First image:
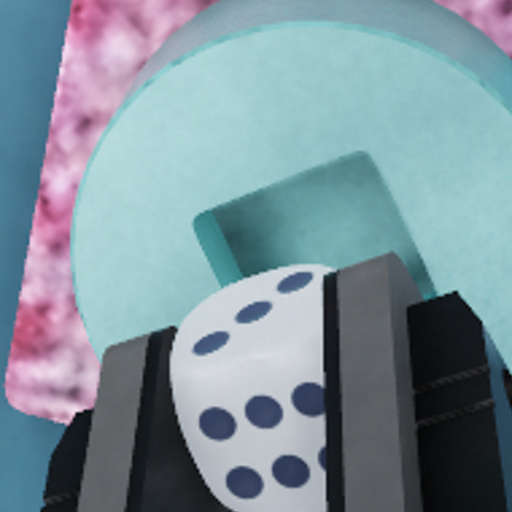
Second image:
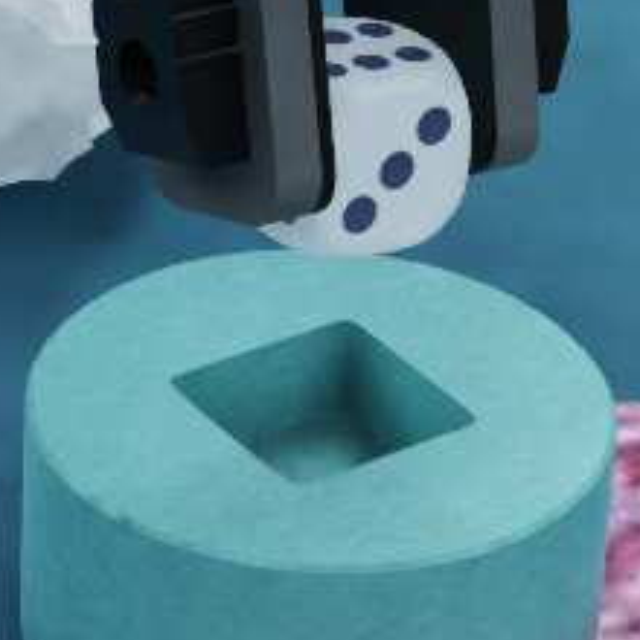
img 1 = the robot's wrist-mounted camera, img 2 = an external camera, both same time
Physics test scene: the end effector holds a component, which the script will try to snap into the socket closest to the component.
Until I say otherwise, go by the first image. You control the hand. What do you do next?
Swing the component's rear end 6.2° toward the camera, pivoting on its leading end. Roll it 3.2° counterclockwise, as seen from its rear end. Then slide it straight in.
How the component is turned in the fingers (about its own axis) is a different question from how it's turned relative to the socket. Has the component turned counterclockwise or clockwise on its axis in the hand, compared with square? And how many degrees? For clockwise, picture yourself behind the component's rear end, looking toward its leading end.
2.4° clockwise
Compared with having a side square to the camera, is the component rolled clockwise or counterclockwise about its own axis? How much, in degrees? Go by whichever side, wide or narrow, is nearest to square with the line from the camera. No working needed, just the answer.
30.7° counterclockwise
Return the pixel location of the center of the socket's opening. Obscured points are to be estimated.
(318, 269)
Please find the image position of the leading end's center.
(296, 341)
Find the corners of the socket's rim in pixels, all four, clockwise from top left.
(187, 217), (368, 145), (452, 322), (270, 389)
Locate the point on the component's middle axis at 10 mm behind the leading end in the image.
(287, 395)
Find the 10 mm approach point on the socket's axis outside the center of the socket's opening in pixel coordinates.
(312, 304)
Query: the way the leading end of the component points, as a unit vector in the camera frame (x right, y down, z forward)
[0.20, -0.28, 0.94]
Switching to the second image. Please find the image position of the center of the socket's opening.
(322, 400)
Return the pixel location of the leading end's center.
(342, 222)
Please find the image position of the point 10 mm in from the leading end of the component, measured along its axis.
(346, 126)
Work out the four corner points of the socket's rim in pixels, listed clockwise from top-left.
(161, 379), (349, 316), (483, 421), (293, 488)
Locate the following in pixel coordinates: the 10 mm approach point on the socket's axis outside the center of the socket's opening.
(327, 313)
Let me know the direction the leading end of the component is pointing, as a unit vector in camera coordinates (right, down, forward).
[-0.05, 0.88, 0.46]
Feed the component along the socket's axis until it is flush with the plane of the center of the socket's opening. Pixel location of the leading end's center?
(331, 401)
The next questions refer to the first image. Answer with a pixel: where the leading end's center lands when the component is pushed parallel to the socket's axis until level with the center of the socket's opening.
(310, 267)
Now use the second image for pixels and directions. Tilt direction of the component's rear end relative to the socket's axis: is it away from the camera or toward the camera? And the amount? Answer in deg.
6.2° away
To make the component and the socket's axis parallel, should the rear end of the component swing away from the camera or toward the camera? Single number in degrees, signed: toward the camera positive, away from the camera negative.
+6.2
